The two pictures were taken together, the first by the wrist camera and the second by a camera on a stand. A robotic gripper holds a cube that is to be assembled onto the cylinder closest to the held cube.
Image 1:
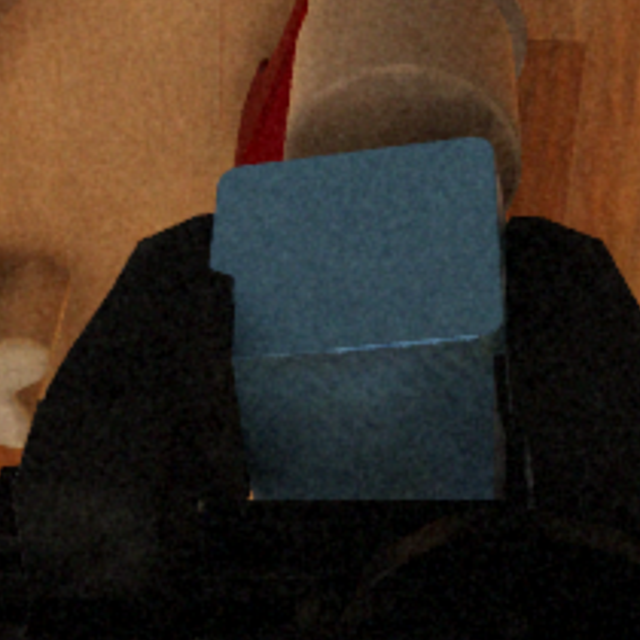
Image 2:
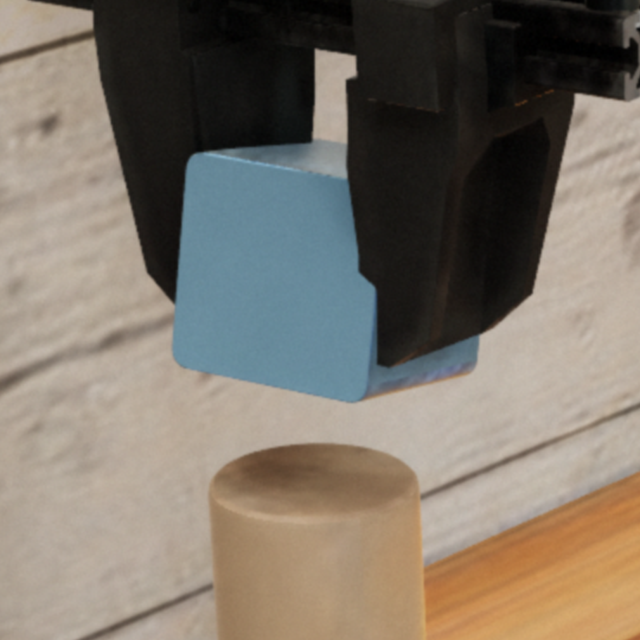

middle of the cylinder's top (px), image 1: (401,171)
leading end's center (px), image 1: (376,243)
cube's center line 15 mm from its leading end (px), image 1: (375,342)
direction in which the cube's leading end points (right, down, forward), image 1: [0.08, -0.68, 0.72]
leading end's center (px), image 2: (323,372)
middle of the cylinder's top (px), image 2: (312,477)
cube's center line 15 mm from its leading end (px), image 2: (333,261)
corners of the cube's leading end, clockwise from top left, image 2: (171,365), (287,340), (474,378), (364,406)
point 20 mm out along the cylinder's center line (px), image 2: (307,338)
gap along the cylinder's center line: 16 mm
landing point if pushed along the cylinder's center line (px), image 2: (328,481)
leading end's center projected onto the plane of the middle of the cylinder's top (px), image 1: (378,171)

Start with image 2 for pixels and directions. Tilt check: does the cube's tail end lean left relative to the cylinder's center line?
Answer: no

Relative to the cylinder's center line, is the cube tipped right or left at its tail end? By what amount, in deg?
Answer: 7° right

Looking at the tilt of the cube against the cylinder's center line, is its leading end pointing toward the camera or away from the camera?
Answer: toward

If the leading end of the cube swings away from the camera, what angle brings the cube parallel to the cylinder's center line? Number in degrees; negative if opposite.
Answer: 9

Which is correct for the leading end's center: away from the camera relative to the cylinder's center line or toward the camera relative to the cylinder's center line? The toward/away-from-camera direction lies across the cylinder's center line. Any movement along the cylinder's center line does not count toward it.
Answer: toward

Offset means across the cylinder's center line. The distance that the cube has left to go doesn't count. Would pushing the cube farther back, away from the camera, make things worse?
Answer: No

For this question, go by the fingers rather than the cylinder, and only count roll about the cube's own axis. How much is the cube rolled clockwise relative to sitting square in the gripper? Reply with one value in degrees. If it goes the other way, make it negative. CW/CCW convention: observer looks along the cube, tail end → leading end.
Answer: -8
